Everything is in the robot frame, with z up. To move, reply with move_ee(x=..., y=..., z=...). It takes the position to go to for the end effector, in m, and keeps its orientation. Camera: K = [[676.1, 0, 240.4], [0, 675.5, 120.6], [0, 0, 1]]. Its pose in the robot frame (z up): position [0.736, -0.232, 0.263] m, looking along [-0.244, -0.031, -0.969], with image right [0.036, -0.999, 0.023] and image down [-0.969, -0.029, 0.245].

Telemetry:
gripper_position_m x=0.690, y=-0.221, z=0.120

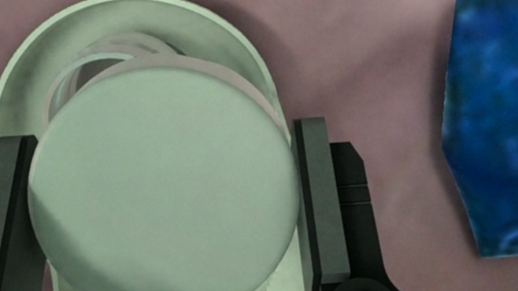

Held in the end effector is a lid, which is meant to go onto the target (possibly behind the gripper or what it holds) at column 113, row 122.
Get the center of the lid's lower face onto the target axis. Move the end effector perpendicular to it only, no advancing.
move_ee(x=0.685, y=-0.198, z=0.120)
